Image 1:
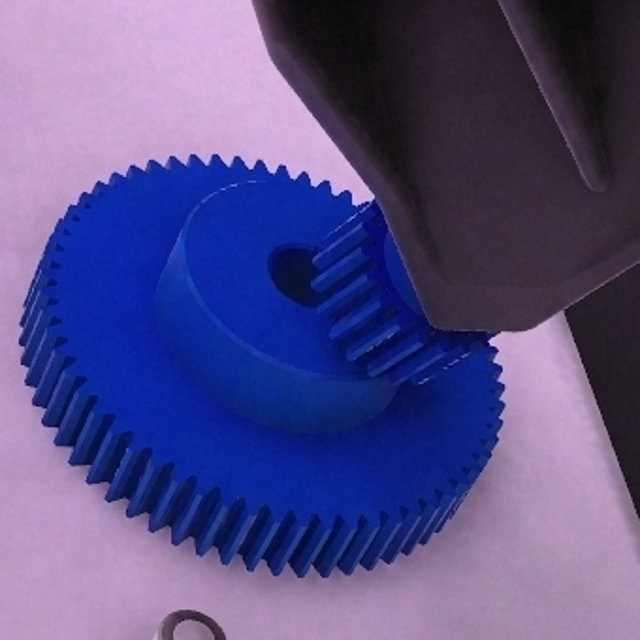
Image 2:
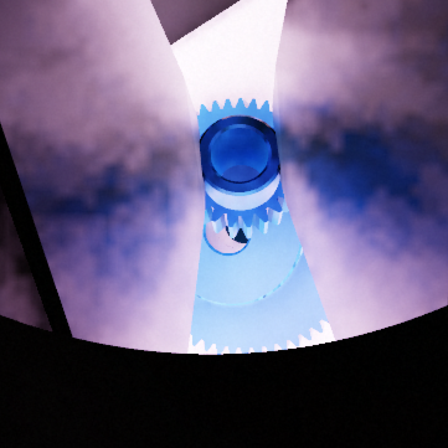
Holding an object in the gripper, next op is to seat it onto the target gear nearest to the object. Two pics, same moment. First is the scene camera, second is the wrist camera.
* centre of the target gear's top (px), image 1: (309, 275)
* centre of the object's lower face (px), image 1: (386, 302)
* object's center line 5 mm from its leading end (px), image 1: (410, 285)
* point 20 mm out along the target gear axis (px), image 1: (367, 163)
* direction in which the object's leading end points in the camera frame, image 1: [-0.60, 0.38, 0.71]
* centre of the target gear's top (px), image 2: (227, 230)
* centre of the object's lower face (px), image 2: (241, 187)
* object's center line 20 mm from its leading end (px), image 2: (239, 154)
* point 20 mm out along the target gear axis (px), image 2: (204, 239)
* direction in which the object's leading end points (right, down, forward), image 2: [0.09, 0.32, 0.94]
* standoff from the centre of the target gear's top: 5 mm
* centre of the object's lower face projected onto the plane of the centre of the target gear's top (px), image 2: (245, 187)
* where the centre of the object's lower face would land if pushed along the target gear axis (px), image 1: (371, 329)
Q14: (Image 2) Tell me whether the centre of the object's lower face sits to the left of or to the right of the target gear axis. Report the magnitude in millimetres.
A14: right, 4 mm
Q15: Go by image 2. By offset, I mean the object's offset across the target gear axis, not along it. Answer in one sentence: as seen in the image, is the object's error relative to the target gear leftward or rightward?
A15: Its error is rightward.
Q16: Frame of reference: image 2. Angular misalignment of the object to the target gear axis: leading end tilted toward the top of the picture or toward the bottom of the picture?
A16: down
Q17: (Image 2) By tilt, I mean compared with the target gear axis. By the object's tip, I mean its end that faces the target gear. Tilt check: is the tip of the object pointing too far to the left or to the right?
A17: left
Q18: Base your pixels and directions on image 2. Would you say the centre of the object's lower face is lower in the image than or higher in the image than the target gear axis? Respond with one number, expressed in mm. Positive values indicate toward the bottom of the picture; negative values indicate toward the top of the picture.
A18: -10
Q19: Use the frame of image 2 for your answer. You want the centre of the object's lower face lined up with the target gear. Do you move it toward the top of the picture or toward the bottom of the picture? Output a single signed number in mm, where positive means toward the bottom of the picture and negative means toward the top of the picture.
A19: 10
